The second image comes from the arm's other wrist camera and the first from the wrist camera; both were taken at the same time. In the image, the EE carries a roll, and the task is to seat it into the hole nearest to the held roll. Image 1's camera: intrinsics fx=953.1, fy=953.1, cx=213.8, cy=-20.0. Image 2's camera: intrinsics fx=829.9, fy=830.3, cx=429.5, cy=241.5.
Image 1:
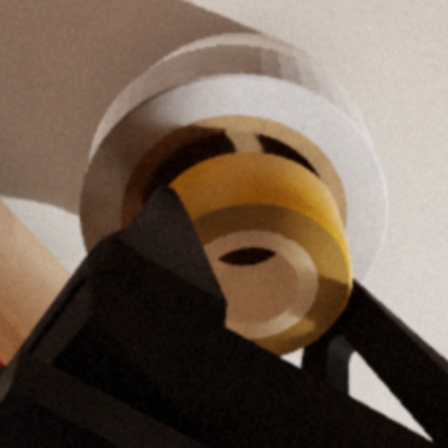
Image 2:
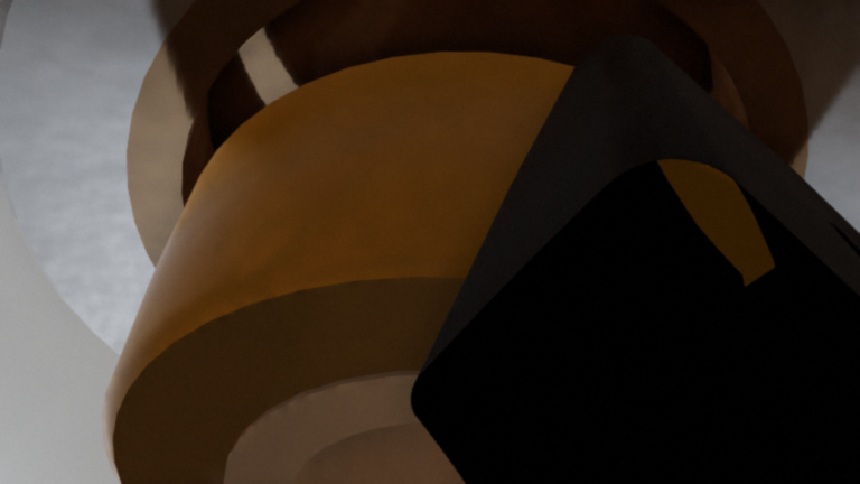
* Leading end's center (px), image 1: (244, 230)
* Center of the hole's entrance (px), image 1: (234, 217)
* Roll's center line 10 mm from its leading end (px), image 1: (247, 259)
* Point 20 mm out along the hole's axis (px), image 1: (237, 268)
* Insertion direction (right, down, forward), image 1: [-0.01, -0.30, 0.95]
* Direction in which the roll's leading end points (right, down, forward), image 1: [-0.04, -0.39, 0.92]
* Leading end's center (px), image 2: (468, 291)
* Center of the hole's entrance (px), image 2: (466, 222)
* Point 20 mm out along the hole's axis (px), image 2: (484, 437)
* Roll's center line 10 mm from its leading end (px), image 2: (462, 399)
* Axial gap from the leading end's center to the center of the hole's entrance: 5.5 mm
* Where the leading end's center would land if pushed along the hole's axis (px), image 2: (464, 242)
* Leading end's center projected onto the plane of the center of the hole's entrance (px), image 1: (243, 217)
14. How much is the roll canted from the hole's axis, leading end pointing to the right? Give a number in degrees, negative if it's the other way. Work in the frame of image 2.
6
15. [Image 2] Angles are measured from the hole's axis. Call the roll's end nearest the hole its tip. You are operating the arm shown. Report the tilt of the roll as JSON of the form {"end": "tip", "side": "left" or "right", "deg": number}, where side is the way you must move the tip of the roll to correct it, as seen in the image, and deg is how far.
{"end": "tip", "side": "left", "deg": 6}
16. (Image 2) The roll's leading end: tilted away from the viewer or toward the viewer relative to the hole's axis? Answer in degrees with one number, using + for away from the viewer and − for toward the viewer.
0
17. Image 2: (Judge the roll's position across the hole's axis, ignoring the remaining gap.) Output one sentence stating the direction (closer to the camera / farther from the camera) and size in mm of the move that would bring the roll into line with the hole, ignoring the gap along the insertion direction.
Move it 2.1 mm closer to the camera.
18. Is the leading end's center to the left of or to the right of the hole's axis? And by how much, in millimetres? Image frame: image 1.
2.2 mm right
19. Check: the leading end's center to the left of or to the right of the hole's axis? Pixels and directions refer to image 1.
Right
